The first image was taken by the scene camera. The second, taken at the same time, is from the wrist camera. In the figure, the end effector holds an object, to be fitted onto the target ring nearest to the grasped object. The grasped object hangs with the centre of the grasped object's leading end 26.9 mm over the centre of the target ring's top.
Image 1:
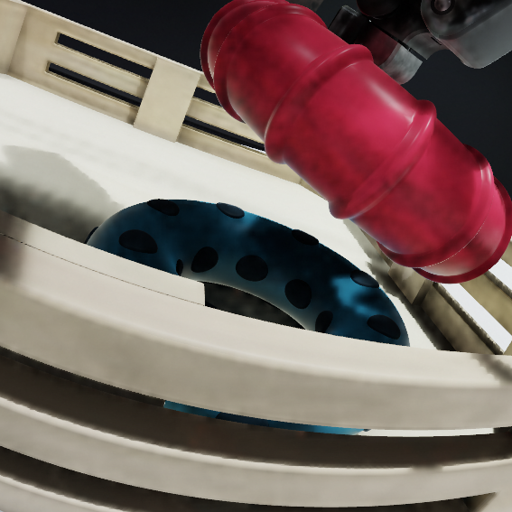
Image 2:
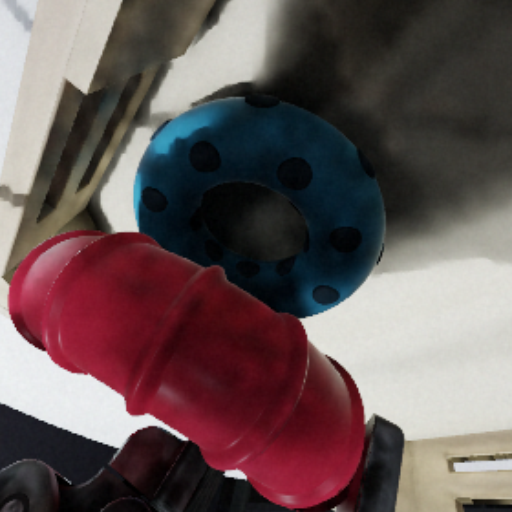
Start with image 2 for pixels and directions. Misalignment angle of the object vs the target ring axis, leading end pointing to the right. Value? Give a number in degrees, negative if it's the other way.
+8
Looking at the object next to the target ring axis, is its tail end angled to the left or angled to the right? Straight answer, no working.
Left
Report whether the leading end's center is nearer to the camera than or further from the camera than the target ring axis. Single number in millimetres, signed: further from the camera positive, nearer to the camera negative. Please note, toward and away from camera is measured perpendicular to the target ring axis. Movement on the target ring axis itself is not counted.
+5.3
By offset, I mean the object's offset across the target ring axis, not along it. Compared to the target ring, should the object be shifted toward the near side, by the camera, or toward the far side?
Toward the near side, 5.3 mm.
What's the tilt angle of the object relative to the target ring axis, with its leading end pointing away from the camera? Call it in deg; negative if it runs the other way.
-17
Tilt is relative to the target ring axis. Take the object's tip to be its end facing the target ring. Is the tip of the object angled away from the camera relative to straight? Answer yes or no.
no
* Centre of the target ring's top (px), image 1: (268, 263)
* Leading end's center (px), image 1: (320, 178)
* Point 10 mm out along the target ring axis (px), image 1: (281, 232)
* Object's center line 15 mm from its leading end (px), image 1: (358, 136)
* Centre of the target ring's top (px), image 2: (241, 251)
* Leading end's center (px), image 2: (213, 321)
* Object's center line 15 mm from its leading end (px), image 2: (185, 368)
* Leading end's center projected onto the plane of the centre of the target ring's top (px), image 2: (238, 261)
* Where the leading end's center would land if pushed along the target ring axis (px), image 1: (282, 263)
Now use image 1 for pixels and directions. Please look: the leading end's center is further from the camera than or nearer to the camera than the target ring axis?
Further
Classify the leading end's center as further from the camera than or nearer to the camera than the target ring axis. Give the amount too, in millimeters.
3.6 mm further
